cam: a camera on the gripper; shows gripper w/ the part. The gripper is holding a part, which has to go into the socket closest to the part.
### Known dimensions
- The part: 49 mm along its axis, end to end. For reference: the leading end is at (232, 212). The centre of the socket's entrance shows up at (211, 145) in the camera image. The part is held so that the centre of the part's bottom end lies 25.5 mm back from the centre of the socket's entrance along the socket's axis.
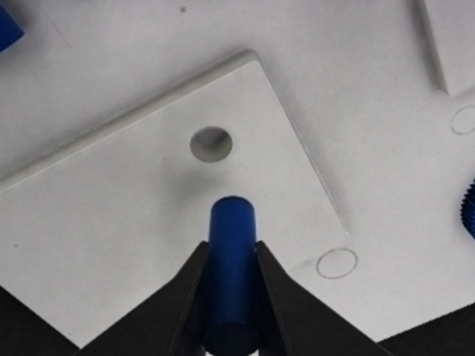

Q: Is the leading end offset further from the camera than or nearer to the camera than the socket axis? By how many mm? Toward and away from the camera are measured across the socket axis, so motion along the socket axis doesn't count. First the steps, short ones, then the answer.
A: Leading end at (232, 212), socket at (211, 145)
Gap along the axis ≈ 25.5 mm
Pushed straight in, it lands at (226, 171)
Its miss has a component of 28.2 px further from the camera
Scale that way ≈ 2.05 px/mm
Offset = 28.2 / 2.05 = 13.8 mm
Answer: further, 13.8 mm
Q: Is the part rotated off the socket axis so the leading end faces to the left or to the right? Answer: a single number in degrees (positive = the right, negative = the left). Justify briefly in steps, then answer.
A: Leading end at (232, 212)
30 mm back along its center line: (232, 280)
If it were straight, that would be at (242, 279)
The difference has a component of 9.3 px to the left
At about 3.37 px/mm, that's 9.3 / 3.37 = 2.8 mm
Its back end leans asin(2.8 / 30) = 5° that way, so its leading end points to the right
Answer: 5
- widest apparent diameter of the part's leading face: 44 px
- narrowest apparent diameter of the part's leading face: 34 px
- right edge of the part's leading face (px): (254, 211)
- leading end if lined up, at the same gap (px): (215, 184)
